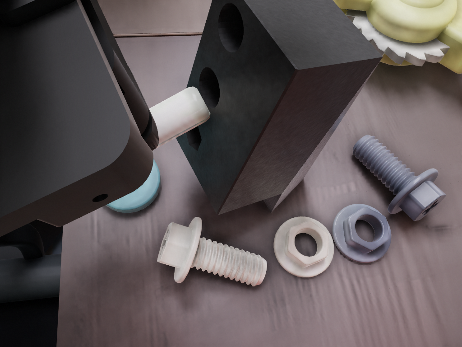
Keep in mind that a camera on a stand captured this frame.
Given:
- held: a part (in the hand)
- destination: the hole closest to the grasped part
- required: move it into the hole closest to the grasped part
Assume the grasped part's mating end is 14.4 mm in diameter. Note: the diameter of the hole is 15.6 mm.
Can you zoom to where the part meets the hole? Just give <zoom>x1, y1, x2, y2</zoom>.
<zoom>140, 40, 250, 150</zoom>
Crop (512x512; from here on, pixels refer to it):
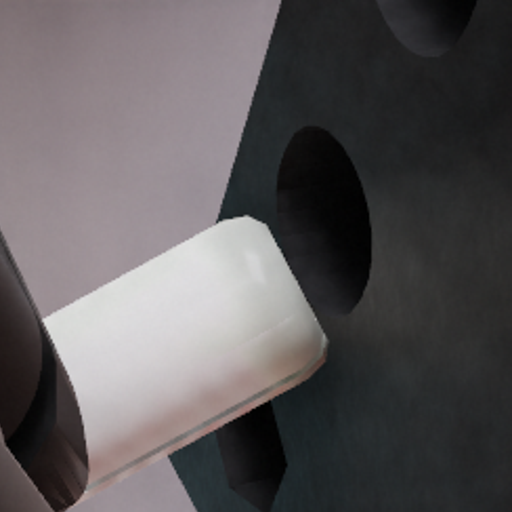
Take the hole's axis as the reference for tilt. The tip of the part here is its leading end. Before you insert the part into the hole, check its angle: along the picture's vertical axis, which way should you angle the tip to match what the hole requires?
Down
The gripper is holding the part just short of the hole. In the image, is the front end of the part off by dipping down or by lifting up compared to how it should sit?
up
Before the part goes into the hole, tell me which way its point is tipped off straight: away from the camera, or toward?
Toward
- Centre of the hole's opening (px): x=322, y=223
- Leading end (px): x=297, y=283
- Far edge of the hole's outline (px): x=279, y=231
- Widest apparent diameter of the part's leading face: 168 px
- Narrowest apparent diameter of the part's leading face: 1 px
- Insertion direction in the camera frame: [0.84, -0.24, 0.49]
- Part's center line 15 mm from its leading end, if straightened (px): x=132, y=312
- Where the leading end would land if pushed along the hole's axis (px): x=330, y=277
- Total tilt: 33°
